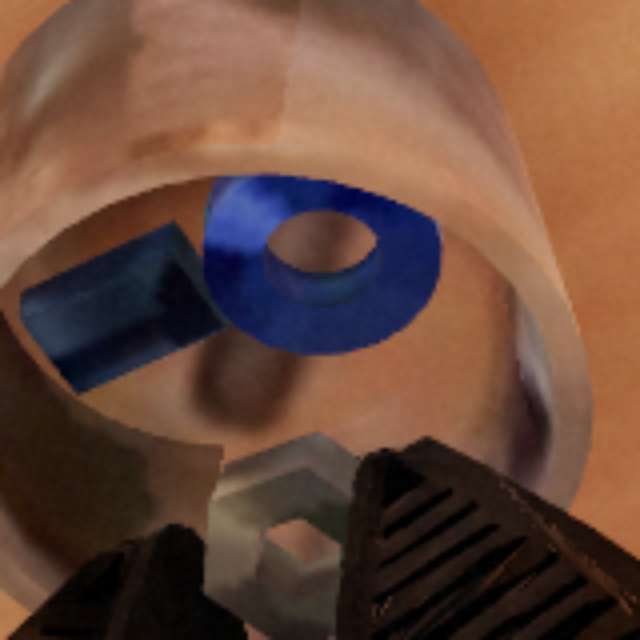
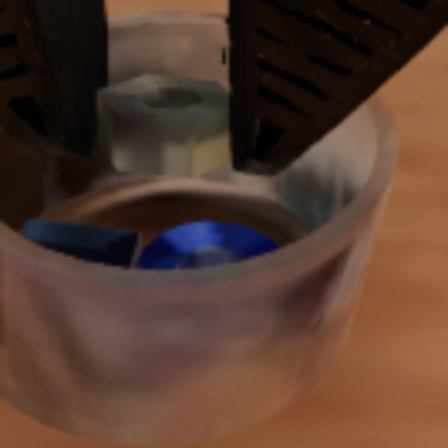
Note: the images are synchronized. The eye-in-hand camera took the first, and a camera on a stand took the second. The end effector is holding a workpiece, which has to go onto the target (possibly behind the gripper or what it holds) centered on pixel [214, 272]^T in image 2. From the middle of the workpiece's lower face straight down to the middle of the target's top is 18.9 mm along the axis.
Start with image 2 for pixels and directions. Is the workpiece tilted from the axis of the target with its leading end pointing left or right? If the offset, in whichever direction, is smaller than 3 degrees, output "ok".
ok
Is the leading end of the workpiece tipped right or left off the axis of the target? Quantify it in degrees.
1.1 degrees left
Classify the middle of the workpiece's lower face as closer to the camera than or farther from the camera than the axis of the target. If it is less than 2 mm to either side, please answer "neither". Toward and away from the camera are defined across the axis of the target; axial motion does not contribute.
closer
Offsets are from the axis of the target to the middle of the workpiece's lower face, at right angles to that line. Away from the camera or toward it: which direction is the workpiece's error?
Toward the camera.
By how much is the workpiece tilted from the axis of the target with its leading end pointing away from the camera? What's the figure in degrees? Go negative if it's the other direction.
-16.0
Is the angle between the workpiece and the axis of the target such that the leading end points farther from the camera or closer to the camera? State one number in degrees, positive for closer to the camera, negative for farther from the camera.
16.0
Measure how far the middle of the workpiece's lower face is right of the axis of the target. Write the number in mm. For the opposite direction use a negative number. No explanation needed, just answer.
-4.4
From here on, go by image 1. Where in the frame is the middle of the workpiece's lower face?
(309,522)
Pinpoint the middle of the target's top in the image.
(321,260)
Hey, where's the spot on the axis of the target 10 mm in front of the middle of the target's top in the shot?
(321,354)
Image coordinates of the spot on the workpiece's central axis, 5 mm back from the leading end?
(297,561)
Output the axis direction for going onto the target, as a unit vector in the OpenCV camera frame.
[0.02, -0.68, 0.74]
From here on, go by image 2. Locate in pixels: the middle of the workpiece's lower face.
(168,151)
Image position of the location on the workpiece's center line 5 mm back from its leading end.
(169,97)
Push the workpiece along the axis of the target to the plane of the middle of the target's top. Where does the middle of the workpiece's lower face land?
(169,304)
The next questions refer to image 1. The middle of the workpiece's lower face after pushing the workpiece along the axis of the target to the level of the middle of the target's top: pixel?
(311,337)
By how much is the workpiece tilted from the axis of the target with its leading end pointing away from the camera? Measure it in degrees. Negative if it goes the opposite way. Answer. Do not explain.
13.6
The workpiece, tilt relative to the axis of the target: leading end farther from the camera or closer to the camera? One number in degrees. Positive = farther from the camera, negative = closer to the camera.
13.6
